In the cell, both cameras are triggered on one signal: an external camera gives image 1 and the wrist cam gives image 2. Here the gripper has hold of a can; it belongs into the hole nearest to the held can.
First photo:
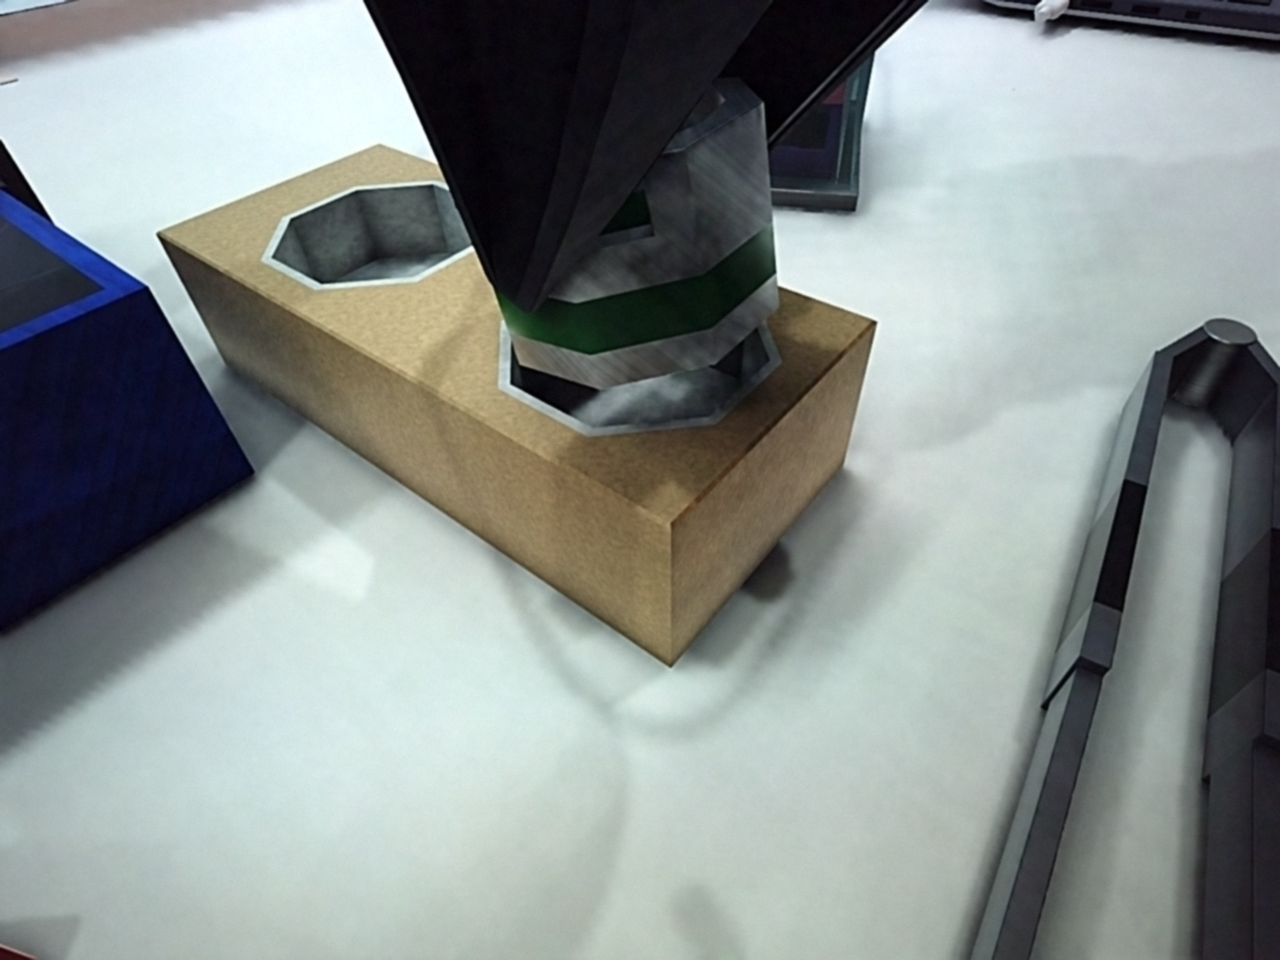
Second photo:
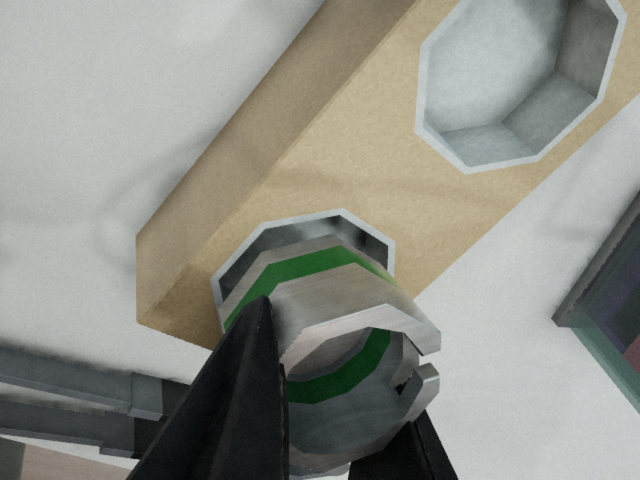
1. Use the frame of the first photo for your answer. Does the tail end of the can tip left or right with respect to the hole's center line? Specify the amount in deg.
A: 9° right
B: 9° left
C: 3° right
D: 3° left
B

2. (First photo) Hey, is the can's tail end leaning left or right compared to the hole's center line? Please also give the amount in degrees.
left, 9°

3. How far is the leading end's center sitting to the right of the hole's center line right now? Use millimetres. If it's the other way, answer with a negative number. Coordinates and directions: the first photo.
1.5

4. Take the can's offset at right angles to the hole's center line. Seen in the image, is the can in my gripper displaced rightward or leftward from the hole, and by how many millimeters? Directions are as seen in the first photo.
Rightward, 1.5 mm

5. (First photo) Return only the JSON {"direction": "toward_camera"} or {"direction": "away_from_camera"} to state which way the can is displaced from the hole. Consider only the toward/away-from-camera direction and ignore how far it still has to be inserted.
{"direction": "toward_camera"}

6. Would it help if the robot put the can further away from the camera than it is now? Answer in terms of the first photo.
Yes

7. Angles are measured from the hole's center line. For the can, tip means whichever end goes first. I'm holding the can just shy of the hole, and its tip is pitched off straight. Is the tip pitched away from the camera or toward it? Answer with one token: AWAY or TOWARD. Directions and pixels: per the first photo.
TOWARD

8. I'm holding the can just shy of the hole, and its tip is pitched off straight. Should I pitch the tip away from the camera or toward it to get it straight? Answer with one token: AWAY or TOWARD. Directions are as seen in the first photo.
AWAY
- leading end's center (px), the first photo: x=643, y=312
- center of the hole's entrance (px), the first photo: x=635, y=341
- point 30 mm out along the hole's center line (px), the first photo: x=628, y=168
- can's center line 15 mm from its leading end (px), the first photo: x=624, y=224
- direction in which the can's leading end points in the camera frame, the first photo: [0.19, 0.75, 0.64]
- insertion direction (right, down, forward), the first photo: [0.03, 0.70, 0.71]
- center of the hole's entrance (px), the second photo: x=307, y=288
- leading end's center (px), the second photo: x=305, y=312
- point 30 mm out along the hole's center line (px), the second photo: x=339, y=380
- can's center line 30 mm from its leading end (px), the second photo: x=352, y=394
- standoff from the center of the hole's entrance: 7.1 mm
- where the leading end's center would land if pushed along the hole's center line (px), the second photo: x=299, y=293
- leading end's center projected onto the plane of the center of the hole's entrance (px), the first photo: x=644, y=348
